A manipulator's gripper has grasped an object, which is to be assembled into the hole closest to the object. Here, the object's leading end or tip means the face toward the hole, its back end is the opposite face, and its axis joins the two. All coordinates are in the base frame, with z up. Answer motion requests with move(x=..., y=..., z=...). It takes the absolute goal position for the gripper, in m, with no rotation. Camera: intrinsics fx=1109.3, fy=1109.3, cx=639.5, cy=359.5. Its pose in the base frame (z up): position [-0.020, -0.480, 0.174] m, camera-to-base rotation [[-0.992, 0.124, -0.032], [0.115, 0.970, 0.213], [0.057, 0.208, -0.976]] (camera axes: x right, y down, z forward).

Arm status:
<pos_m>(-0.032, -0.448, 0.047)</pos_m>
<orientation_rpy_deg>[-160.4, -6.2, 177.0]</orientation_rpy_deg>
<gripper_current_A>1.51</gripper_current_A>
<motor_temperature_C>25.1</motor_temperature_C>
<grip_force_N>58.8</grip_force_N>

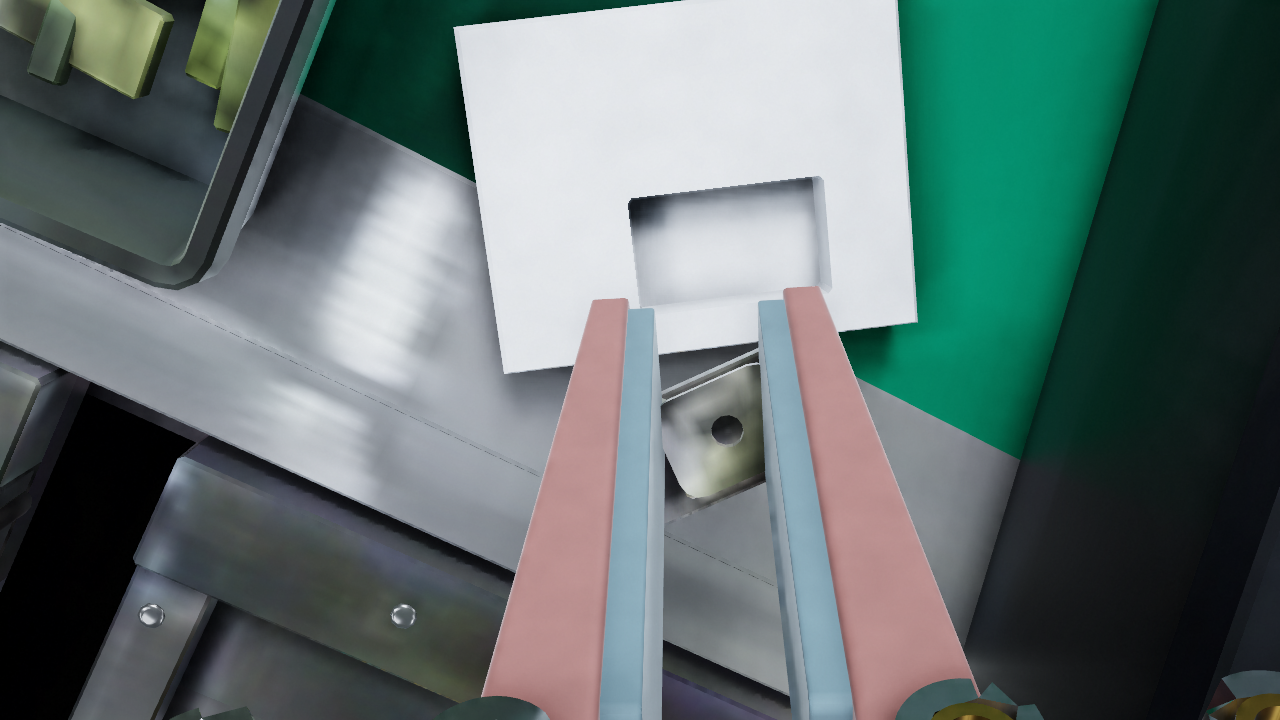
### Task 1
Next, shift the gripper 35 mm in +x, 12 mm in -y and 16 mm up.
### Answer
move(x=0.003, y=-0.460, z=0.063)
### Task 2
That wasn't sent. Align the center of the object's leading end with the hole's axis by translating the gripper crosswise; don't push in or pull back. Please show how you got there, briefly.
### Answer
Now at (-0.032, -0.448, 0.047)
Move by (-0.006, -0.020, 0.000)
x: -0.032 - 0.006 = -0.038
y: -0.448 - 0.020 = -0.468
z: 0.047 + 0.000 = 0.047
So: move(x=-0.038, y=-0.468, z=0.047)
